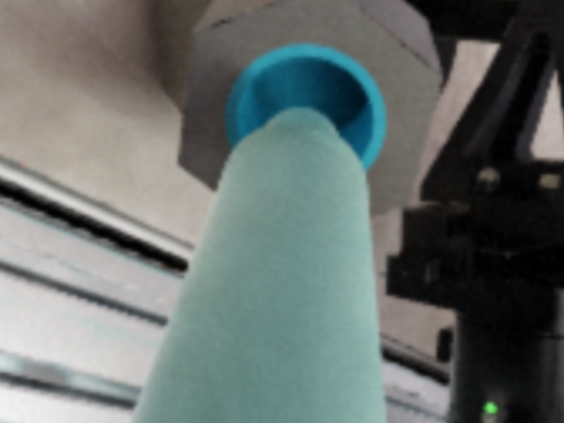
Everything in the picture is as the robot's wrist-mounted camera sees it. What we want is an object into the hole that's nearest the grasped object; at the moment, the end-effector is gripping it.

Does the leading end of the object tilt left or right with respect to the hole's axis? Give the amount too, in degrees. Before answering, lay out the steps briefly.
Leading end at [300, 140]
50 mm back along its center line: [286, 243]
If it were straight, that would be at [284, 246]
The difference has a component of 1.2 px right
At about 5.61 px/mm, that's 1.2 / 5.61 = 0.2 mm
Its tail end leans asin(0.2 / 50) = 0° that way
Answer: 0°

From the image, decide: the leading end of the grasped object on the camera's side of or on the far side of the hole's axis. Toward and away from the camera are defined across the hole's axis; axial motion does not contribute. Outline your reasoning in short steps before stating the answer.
Leading end at [300, 140], hole at [305, 123]
Gap along the axis ≈ 1.8 mm
Pushed straight in, it lands at [301, 137]
Its miss has a component of 15.3 px away from the camera
Scale that way ≈ 4.04 px/mm
Offset = 15.3 / 4.04 = 3.8 mm
Answer: Far side

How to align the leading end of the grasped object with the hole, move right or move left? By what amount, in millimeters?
Right, 0.4 mm

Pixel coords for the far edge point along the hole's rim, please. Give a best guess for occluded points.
[295, 184]

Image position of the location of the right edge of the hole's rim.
[373, 133]

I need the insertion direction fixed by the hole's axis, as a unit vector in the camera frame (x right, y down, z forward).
[0.09, -0.45, 0.89]

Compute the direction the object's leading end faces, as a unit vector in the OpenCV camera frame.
[0.08, -0.44, 0.89]

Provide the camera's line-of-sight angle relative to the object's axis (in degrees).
22°

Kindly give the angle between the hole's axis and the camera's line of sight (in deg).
21°
